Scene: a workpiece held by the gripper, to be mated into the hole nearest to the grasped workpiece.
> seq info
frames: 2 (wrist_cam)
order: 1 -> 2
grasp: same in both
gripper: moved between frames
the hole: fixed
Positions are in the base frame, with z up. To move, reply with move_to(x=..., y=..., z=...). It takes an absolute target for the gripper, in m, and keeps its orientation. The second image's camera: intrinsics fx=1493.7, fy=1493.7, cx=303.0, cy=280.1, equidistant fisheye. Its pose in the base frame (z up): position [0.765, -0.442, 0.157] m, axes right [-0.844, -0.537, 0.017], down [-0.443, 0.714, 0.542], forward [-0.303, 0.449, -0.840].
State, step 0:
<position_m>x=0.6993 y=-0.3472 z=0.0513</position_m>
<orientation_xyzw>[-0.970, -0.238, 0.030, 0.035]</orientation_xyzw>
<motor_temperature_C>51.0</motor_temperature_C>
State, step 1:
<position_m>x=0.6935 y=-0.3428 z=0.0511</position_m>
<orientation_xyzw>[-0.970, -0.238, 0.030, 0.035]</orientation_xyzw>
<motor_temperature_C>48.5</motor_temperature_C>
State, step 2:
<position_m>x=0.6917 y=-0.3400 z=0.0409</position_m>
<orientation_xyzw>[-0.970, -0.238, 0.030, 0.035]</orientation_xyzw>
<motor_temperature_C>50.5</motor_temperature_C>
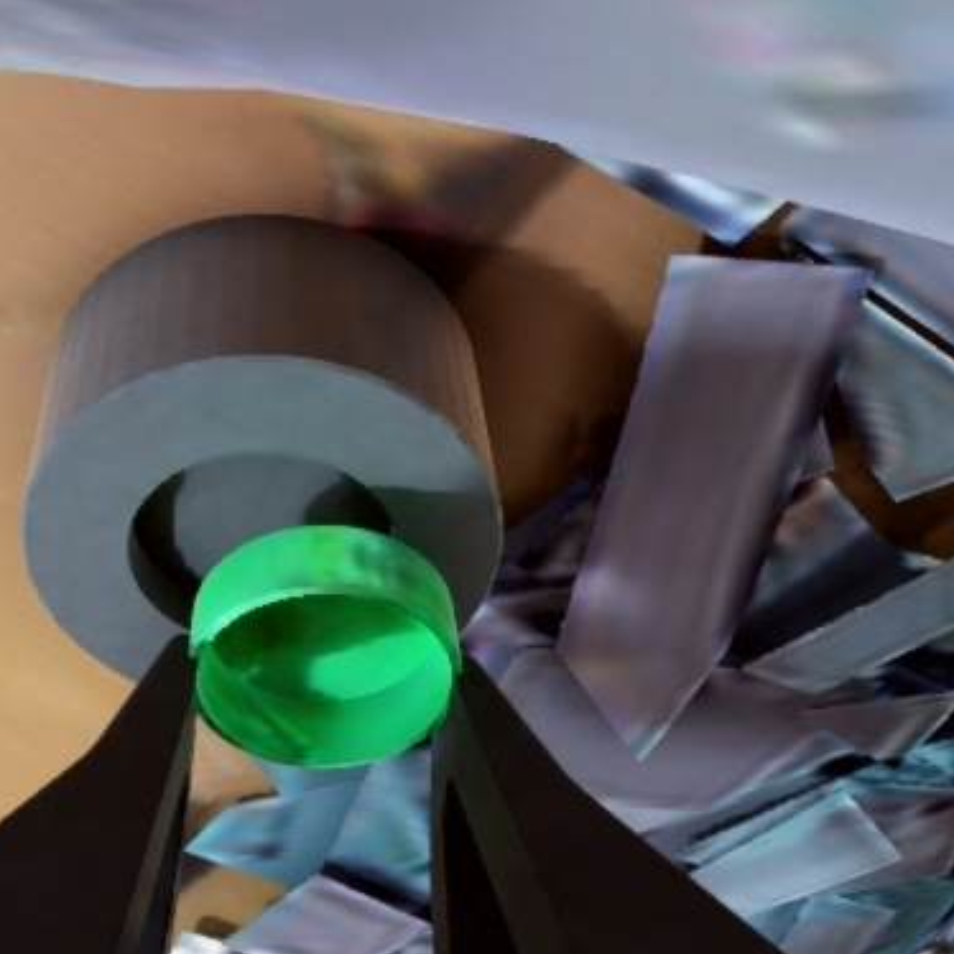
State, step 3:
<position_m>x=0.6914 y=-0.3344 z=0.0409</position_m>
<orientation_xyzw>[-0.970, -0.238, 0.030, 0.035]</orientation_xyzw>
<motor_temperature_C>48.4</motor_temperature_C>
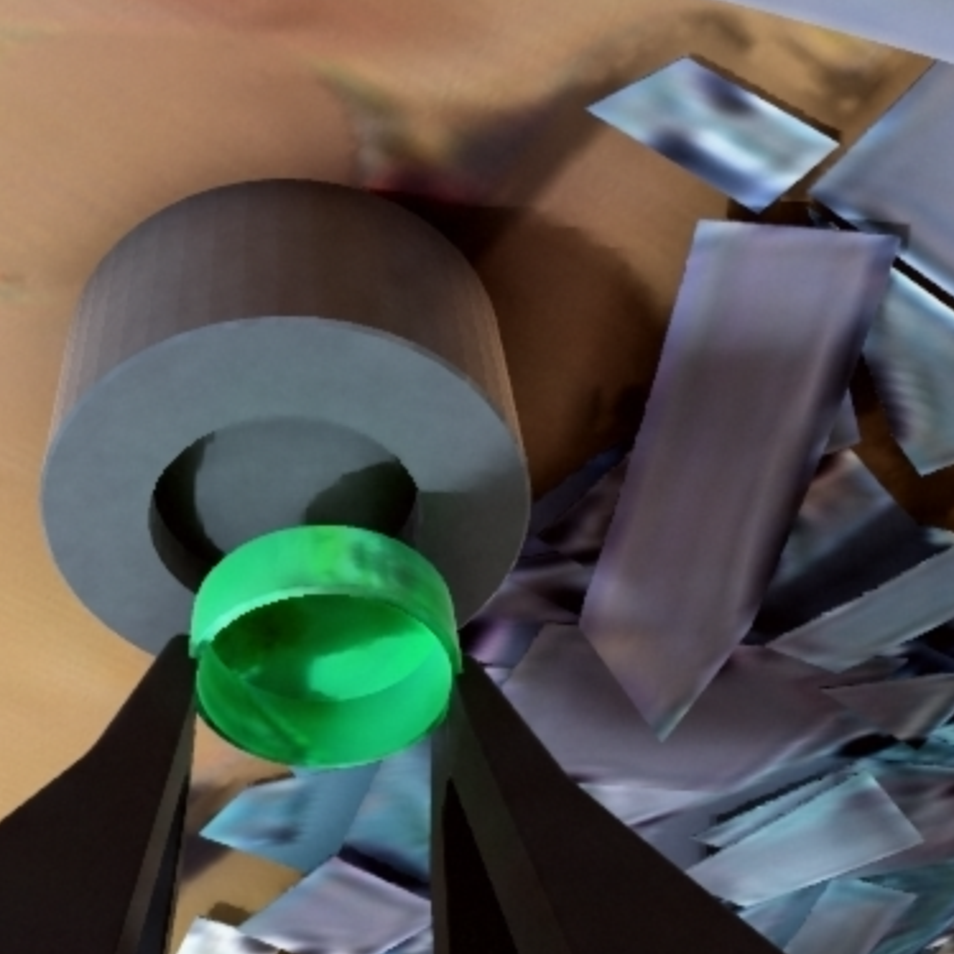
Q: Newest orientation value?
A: [-0.970, -0.238, 0.030, 0.035]

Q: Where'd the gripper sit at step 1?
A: x=0.6935 y=-0.3428 z=0.0511
